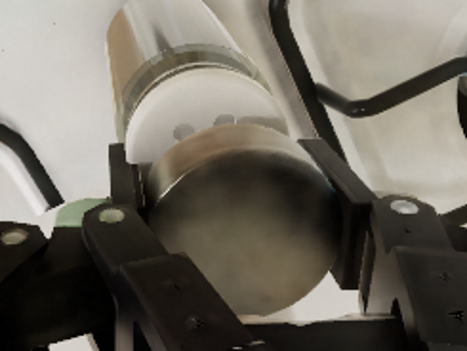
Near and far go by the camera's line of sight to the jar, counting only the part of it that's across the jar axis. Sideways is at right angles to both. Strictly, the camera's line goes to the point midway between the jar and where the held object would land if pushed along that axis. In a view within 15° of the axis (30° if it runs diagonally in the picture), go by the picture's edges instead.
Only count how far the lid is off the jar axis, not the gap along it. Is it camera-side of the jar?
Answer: No.
